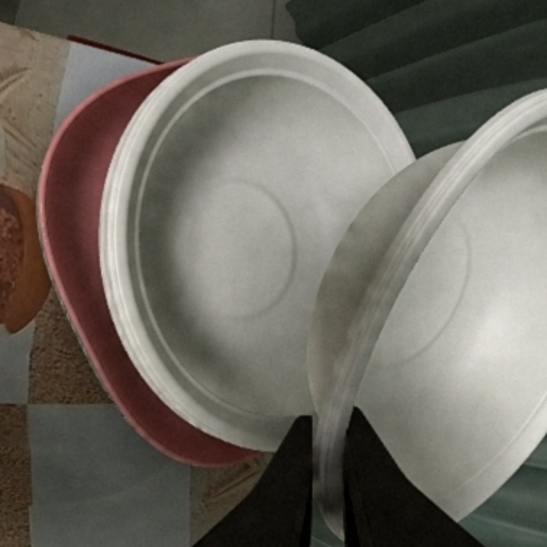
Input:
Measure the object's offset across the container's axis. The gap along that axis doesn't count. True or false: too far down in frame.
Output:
True
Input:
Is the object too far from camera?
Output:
Yes
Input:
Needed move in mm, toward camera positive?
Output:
19.6 mm
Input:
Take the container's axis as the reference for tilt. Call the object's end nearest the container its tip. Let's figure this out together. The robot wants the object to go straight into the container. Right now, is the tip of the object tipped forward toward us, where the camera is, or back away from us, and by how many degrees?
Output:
Back away from us, 3.4 degrees.
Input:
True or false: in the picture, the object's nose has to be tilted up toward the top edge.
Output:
False
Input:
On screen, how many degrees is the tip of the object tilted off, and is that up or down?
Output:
22.6°, up
